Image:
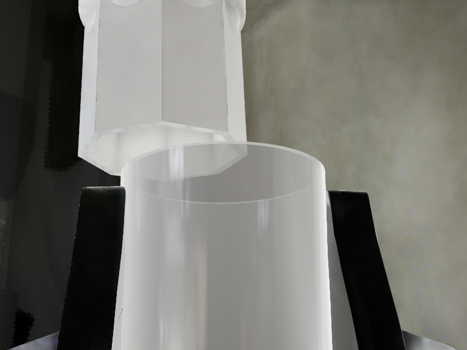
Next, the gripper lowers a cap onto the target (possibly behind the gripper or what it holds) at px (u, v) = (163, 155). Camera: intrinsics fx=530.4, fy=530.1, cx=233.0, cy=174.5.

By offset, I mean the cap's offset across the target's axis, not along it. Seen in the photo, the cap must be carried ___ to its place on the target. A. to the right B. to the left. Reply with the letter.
B
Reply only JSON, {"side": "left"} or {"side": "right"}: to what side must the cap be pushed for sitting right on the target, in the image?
{"side": "left"}
